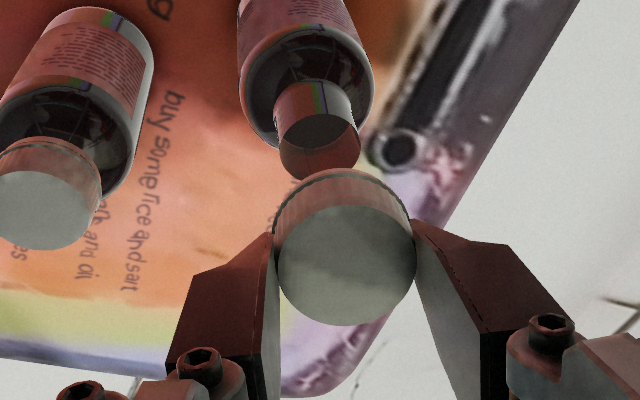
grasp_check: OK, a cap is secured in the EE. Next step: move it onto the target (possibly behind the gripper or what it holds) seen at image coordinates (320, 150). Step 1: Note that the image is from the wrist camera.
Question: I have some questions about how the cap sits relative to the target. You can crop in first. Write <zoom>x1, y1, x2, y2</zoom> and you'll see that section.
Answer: <zoom>220, 70, 530, 380</zoom>
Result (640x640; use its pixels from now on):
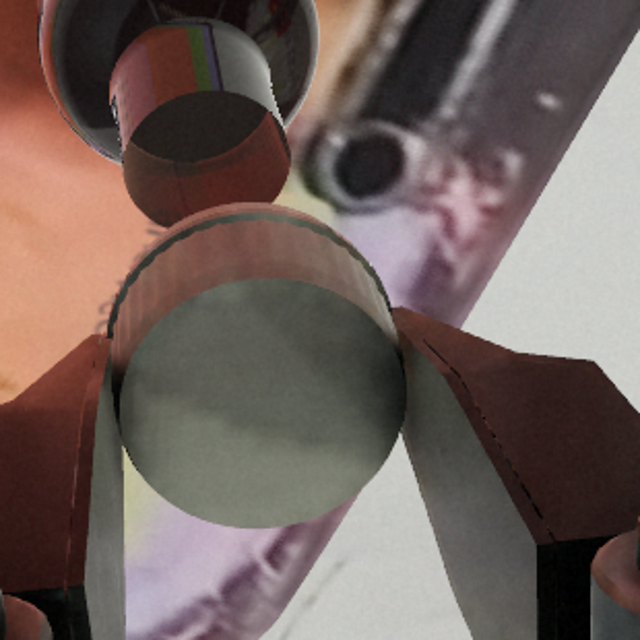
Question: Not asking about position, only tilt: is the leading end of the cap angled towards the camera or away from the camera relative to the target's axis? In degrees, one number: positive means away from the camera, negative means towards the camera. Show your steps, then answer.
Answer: If it were straight, the cap would be seen about 40° from end-on
It's seen about 26° from end-on
Its rear end leans 40 - 26 = 14° towards the camera, so its leading end points away from the camera
Answer: 14
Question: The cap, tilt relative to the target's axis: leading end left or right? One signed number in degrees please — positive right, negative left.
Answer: 1
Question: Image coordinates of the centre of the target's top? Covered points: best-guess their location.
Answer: [207, 165]
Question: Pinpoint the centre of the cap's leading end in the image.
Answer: [246, 323]
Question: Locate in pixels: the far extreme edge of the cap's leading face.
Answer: [270, 434]
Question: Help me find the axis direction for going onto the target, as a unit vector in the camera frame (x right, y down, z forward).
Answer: [-0.12, -0.59, 0.80]
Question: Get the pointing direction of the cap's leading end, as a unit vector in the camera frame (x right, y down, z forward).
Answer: [-0.06, -0.40, 0.92]
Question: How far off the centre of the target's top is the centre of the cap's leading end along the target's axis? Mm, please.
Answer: 31.9 mm
